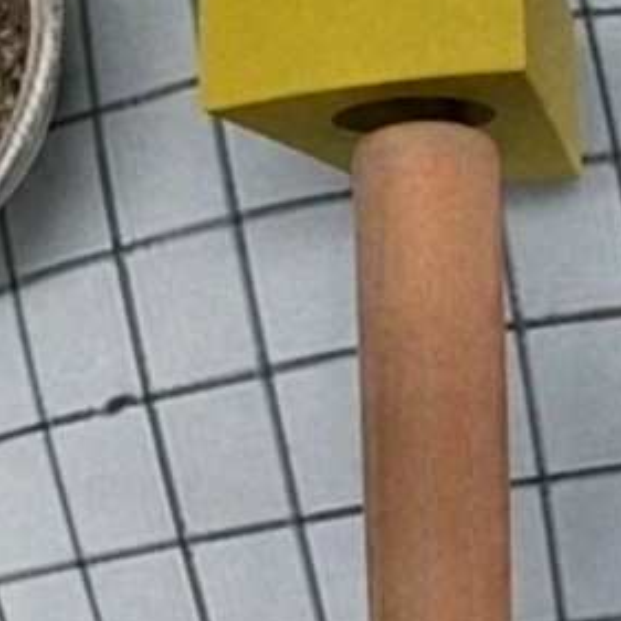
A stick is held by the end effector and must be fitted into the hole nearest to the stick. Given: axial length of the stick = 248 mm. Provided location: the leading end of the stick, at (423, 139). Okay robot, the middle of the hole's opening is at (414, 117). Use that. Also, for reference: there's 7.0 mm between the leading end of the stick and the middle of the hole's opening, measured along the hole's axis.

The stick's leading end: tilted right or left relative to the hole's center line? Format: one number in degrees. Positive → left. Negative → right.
0
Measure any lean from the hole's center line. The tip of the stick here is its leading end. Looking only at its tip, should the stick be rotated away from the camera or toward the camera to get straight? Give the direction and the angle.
Toward the camera, 8°
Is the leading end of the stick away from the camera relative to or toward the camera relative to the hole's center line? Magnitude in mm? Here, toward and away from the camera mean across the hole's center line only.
toward, 8.3 mm
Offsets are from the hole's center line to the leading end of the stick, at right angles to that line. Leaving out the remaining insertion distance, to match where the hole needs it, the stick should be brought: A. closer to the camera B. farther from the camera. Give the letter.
B
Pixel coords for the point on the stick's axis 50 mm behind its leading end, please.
(432, 393)
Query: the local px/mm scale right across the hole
5.1
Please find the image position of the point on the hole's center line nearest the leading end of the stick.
(414, 149)
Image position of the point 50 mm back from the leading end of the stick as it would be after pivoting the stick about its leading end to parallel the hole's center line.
(430, 393)
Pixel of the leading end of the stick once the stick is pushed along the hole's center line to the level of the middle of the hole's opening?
(422, 106)
